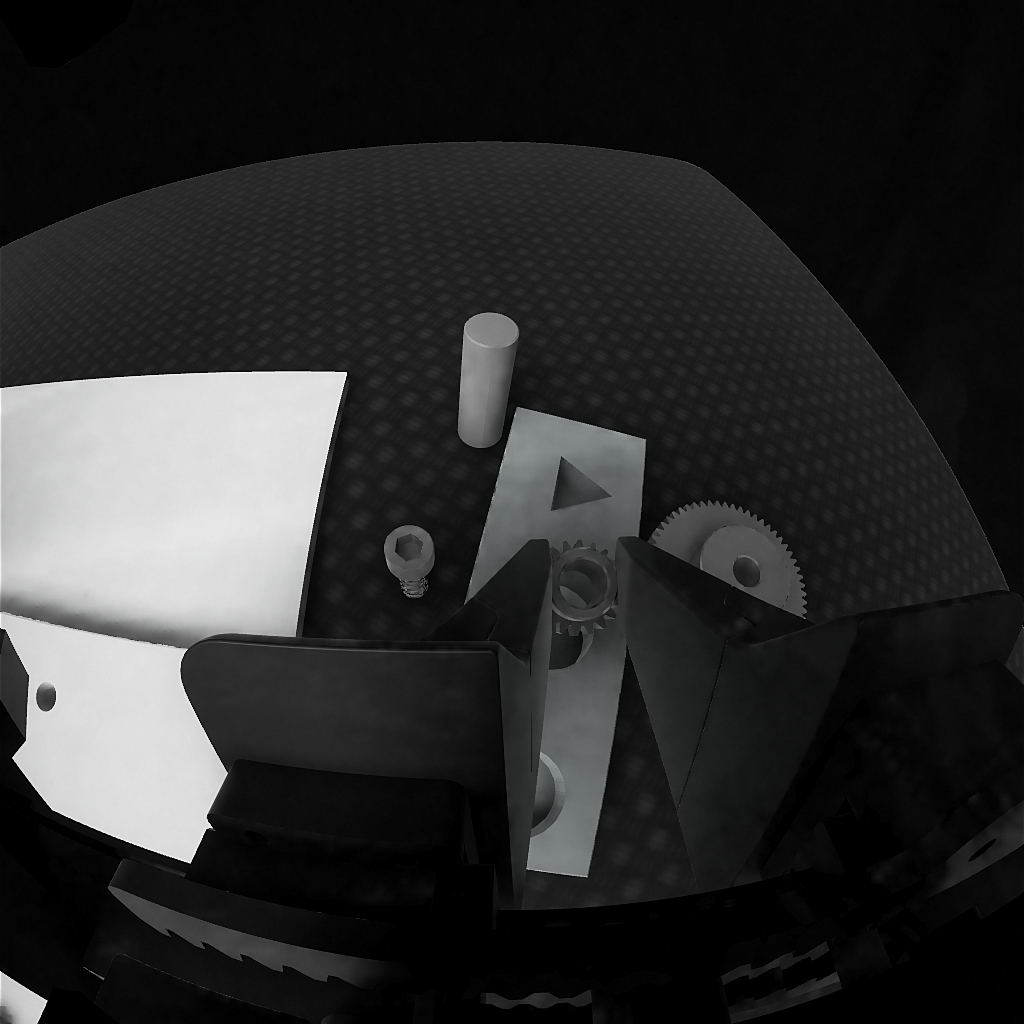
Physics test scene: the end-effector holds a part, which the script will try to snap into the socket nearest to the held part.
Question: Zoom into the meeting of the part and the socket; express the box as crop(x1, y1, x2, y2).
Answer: crop(430, 480, 680, 730)
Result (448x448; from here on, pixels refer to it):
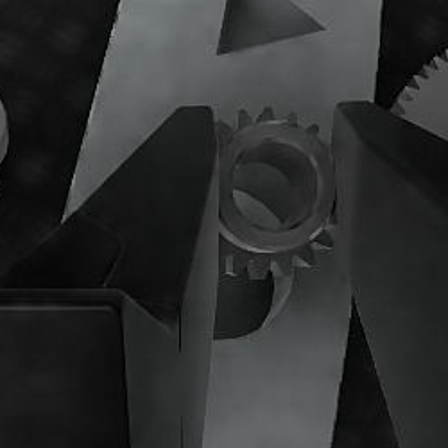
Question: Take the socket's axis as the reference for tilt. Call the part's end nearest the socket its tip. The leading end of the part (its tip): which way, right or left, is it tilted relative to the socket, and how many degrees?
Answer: Right, 7°
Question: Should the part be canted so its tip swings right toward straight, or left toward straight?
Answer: Left
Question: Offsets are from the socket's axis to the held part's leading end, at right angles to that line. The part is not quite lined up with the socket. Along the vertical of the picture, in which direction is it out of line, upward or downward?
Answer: Upward
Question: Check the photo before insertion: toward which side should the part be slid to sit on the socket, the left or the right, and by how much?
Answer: The left, 4 mm
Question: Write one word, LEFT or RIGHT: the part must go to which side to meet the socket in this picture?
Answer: LEFT
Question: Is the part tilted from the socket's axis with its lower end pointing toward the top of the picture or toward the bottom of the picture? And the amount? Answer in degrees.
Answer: up, 16°
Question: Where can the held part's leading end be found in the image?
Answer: x=256, y=199
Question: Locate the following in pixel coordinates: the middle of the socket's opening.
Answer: x=215, y=261
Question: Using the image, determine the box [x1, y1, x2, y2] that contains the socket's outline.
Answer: [135, 186, 294, 339]
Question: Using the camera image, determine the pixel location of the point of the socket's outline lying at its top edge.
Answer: x=213, y=185
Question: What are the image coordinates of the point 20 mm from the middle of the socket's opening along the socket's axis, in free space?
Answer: x=245, y=216
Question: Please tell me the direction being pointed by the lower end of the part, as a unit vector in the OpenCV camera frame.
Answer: [0.01, 0.23, 0.97]
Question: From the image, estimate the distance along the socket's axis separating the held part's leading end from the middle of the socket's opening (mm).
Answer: 10 mm
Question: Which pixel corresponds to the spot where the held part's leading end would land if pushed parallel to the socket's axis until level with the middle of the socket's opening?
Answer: x=241, y=222
